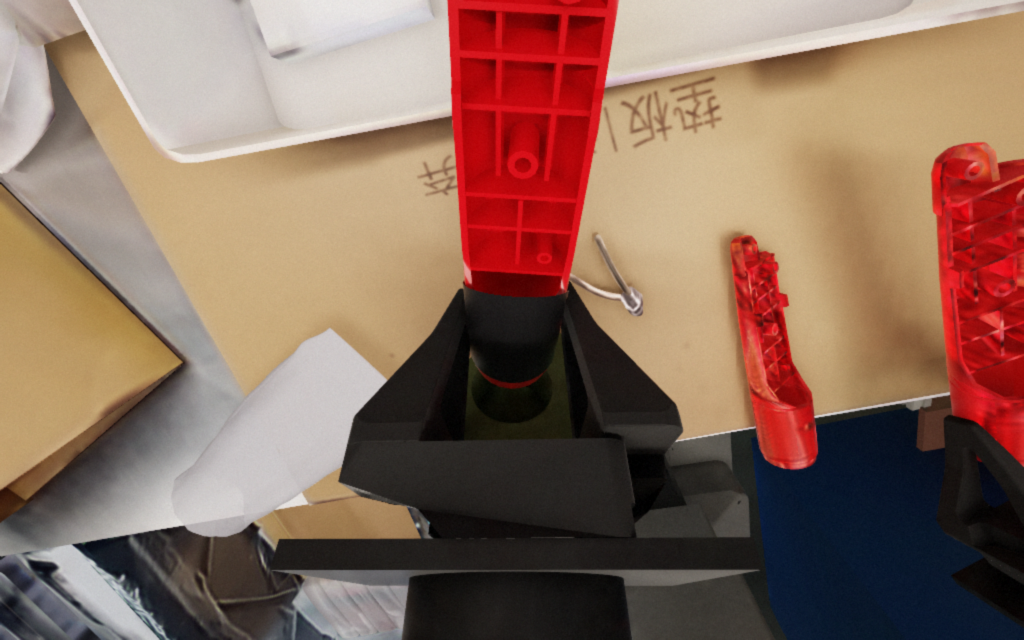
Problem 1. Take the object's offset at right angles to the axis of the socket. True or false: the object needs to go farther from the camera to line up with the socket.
False

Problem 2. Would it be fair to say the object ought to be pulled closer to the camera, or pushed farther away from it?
pulled

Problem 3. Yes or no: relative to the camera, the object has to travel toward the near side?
Yes

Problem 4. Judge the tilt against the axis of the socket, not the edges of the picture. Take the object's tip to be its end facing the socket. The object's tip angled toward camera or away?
away

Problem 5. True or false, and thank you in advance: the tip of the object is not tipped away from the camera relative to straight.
False
